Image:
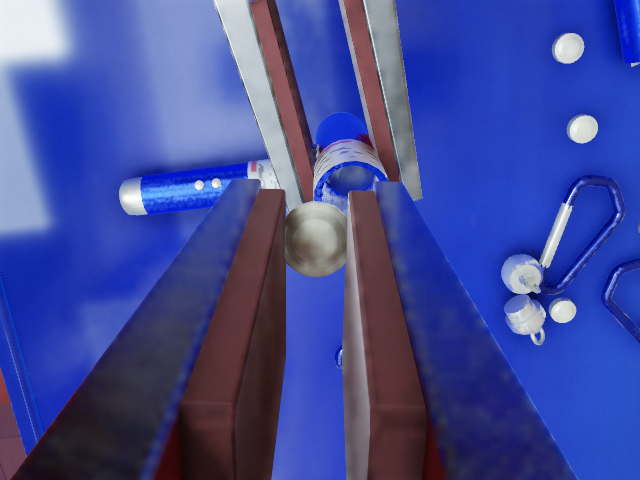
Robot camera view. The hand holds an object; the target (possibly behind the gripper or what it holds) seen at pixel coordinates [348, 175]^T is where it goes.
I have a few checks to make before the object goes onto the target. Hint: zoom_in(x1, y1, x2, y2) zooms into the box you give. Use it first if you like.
zoom_in(220, 30, 480, 290)
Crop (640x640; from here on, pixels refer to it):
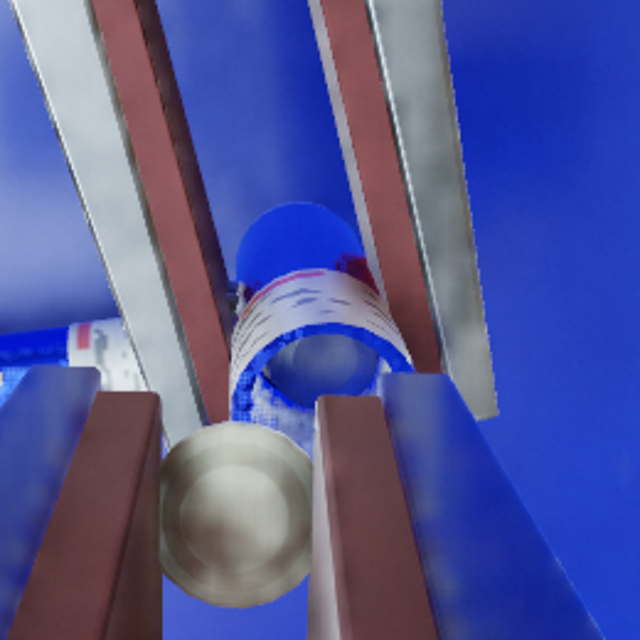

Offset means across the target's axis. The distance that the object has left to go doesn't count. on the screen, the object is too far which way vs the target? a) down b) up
b

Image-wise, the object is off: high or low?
High

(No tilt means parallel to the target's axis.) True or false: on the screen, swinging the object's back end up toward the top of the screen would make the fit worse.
True

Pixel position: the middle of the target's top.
(315, 358)

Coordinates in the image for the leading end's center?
(237, 510)

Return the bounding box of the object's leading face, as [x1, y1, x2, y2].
[147, 420, 327, 599]

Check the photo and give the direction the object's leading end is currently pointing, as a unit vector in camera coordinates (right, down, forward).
[0.02, -0.11, 0.99]

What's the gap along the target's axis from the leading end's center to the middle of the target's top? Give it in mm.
Can't tell exactly when looking along the axis: roughly 34 to 46 mm. A look from the side would settle it.

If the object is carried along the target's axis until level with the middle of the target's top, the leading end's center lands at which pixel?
(251, 320)
